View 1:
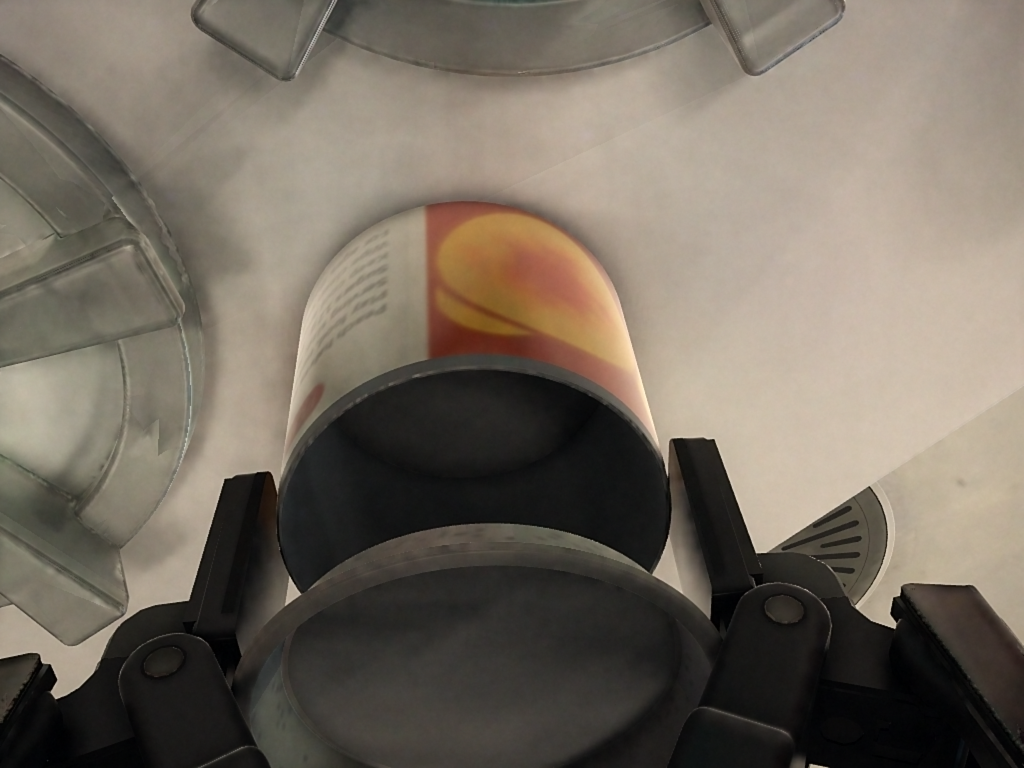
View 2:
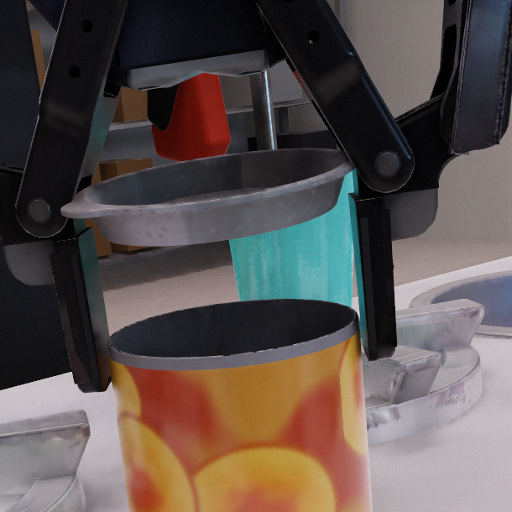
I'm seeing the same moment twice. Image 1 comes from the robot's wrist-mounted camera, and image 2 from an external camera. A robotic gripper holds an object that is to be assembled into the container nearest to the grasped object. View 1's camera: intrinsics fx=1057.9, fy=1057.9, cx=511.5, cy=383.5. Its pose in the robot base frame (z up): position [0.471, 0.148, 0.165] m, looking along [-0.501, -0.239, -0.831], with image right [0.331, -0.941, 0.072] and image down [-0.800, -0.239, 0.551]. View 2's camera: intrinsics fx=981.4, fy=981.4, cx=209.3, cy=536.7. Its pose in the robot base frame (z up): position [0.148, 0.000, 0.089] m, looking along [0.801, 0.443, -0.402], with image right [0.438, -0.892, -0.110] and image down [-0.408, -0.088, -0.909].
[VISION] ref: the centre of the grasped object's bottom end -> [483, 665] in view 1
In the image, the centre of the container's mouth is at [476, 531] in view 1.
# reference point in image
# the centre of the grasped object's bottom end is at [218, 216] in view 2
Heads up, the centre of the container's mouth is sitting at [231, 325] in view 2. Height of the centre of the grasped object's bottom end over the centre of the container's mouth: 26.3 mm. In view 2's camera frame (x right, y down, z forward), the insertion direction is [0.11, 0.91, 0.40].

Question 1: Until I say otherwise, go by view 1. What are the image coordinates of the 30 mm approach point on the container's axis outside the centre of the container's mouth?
[486, 680]
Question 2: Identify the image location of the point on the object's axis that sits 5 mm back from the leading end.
[484, 696]
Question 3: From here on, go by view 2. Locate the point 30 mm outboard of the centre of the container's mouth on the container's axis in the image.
[218, 199]
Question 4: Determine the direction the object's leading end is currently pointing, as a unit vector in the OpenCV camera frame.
[0.14, 0.87, 0.47]
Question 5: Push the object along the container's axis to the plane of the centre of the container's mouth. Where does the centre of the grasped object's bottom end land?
[230, 326]
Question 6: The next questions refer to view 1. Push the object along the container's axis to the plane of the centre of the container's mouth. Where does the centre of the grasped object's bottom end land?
[475, 537]
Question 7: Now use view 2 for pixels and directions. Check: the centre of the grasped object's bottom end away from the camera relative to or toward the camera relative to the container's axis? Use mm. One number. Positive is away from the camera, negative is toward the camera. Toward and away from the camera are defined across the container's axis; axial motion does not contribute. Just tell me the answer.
-1.2
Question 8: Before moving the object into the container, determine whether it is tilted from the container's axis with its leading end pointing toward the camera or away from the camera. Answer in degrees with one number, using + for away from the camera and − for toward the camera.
+5
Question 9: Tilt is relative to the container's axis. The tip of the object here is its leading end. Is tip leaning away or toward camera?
away
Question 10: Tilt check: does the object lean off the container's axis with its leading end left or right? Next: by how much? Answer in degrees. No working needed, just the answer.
Right, 2°
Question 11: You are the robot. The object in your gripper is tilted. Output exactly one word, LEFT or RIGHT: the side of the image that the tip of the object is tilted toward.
RIGHT
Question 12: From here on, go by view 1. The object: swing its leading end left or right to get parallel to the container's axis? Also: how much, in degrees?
Left, 1°
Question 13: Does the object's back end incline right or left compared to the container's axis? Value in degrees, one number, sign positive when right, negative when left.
-1
